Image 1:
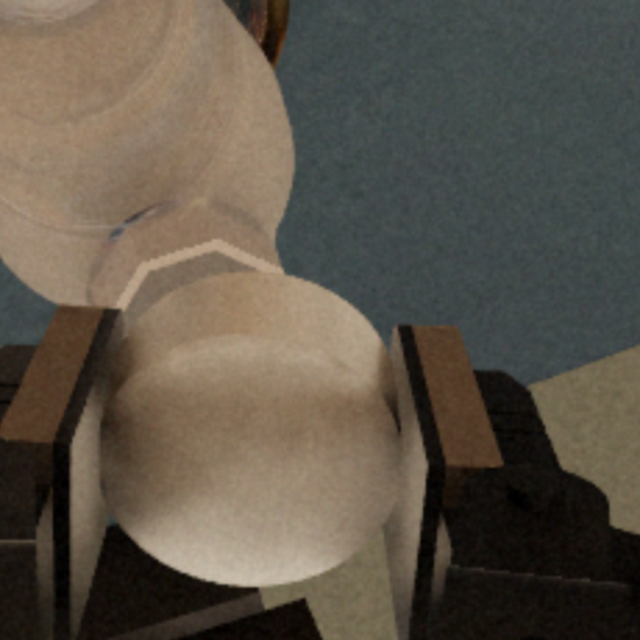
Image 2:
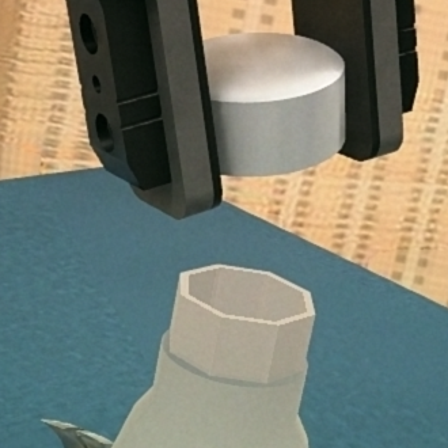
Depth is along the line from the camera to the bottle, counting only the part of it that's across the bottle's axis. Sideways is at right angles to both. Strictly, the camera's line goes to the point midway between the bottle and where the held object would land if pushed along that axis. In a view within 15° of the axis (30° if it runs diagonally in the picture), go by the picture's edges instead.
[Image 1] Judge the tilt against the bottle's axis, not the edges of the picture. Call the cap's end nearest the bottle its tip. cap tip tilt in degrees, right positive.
14.5

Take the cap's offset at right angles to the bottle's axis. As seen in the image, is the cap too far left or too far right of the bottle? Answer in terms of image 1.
Too far right

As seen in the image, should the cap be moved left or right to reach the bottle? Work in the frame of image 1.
Left

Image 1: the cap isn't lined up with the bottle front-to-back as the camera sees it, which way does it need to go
back, away from the camera

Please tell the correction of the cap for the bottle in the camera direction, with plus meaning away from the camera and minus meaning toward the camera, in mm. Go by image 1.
+5.7 mm

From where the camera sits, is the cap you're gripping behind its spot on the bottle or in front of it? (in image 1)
In front
